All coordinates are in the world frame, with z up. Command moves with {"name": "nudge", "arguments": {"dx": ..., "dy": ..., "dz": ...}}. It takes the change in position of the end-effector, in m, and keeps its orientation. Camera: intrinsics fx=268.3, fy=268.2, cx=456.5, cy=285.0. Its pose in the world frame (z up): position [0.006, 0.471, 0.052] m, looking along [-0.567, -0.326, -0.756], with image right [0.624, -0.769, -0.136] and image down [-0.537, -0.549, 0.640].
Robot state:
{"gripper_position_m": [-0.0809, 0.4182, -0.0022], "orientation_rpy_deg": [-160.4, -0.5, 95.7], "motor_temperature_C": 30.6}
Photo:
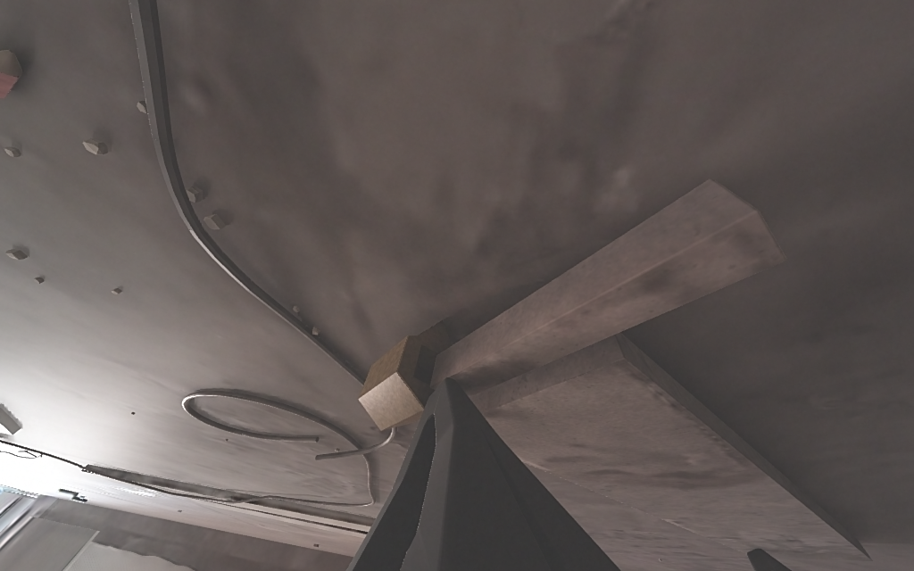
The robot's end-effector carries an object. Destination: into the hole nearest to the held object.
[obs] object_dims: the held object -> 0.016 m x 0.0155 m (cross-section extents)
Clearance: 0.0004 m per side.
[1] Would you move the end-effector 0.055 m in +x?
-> {"name": "nudge", "arguments": {"dx": 0.0550, "dy": 0.0000, "dz": 0.0000}}

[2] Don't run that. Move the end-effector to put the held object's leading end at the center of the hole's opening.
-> {"name": "nudge", "arguments": {"dx": -0.0014, "dy": 0.0075, "dz": -0.0019}}
